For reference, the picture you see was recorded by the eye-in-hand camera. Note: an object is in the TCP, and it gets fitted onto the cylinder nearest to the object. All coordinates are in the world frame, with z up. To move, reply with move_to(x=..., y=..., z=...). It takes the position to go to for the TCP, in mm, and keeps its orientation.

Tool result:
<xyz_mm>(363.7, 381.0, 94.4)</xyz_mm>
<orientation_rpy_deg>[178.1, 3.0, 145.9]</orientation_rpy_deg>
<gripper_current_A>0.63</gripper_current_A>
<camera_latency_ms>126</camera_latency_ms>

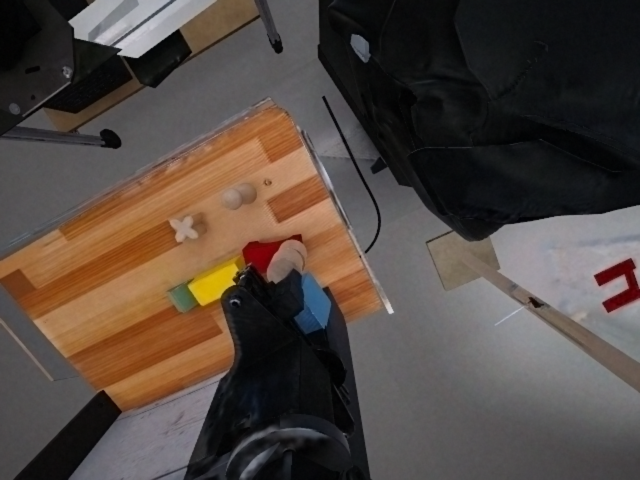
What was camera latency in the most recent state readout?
126 ms

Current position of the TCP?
(363.7, 381.0, 94.4)

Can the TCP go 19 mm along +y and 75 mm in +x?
move_to(x=438.7, y=400.0, z=94.4)
